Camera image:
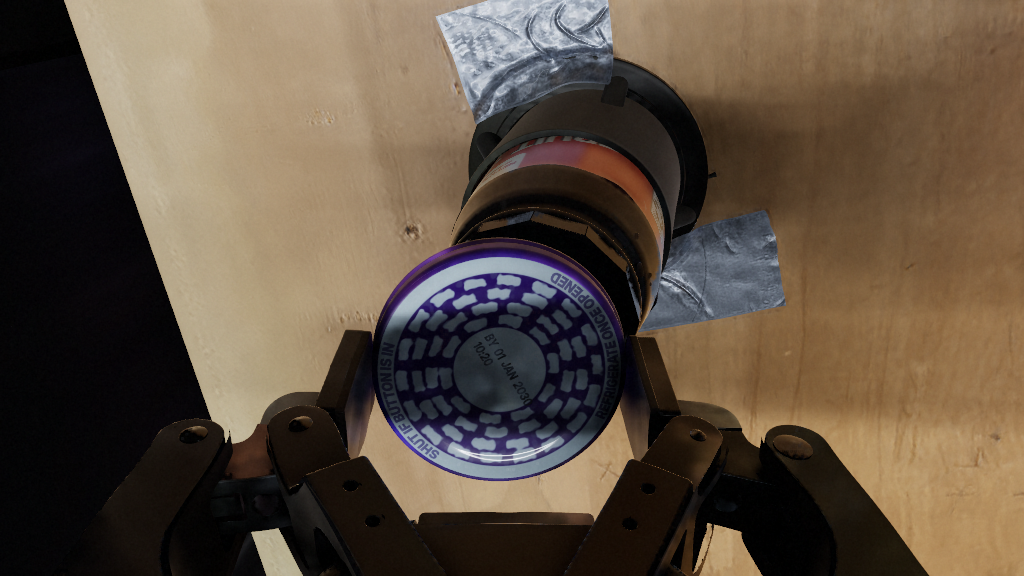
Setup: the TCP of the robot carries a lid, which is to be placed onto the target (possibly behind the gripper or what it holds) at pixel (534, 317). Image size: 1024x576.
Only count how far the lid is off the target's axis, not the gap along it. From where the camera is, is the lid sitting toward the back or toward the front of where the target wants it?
back

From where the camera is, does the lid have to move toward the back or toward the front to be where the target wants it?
front

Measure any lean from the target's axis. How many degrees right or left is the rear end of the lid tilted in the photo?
10° right.

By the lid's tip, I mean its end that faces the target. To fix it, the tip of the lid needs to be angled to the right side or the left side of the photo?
It needs to be angled to the right side.

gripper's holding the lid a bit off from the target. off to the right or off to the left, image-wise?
to the left

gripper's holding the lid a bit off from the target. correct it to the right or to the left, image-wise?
to the right

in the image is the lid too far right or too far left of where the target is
too far left

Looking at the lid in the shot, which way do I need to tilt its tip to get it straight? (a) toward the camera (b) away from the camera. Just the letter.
a
